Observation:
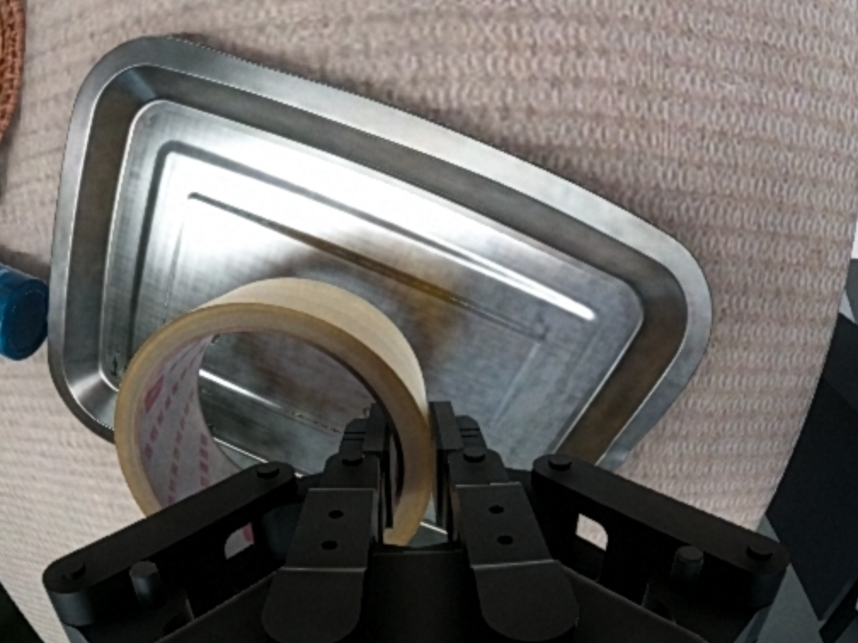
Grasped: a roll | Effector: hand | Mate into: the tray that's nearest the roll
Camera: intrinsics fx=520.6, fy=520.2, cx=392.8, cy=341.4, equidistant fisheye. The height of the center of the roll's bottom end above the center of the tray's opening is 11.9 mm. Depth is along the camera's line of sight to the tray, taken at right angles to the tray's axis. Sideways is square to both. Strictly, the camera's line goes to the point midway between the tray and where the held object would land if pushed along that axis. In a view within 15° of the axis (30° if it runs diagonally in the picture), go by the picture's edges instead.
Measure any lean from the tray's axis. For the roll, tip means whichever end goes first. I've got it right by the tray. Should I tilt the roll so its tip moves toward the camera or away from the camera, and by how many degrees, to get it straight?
Tip toward the camera, 14°

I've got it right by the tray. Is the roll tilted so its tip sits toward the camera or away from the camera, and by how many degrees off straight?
Tip away from the camera, 14°

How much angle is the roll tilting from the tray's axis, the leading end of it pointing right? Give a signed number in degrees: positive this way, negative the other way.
0

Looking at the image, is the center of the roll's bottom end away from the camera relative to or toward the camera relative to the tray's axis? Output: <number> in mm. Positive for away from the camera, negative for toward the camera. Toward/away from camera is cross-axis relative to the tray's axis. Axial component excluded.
12.7

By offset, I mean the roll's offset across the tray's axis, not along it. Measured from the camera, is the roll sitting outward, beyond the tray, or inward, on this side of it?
Outward
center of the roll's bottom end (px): (296, 400)
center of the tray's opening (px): (318, 359)
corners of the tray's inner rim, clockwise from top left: (104, 53), (706, 291), (496, 584), (64, 402)
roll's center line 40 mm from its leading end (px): (271, 447)
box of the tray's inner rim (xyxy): [64, 53, 706, 584]
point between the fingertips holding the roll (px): (412, 441)
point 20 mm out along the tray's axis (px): (302, 386)
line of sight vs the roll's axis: 23 degrees
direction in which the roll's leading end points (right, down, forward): [0.01, -0.24, 0.97]
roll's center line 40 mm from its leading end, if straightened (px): (258, 468)
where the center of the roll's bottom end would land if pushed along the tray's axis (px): (306, 384)
